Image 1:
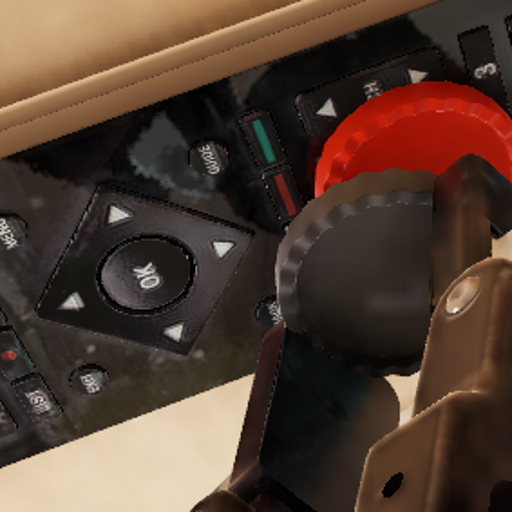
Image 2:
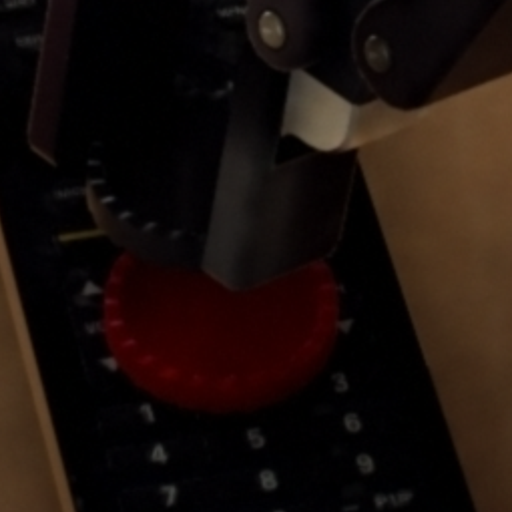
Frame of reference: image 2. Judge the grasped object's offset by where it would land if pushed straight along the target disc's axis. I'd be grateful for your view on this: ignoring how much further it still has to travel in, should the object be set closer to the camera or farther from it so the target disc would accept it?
closer

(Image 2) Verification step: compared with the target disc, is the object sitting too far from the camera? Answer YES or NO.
YES

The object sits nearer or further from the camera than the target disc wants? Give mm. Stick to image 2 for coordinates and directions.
Further, 8.7 mm.

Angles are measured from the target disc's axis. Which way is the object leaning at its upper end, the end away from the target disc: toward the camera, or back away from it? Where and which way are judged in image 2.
Back away from it

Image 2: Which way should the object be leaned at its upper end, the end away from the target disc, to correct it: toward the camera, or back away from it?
Toward the camera

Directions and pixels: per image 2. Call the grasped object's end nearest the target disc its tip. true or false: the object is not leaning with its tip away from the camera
true

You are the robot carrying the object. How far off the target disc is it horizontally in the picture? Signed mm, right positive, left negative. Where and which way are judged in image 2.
-2.8 mm
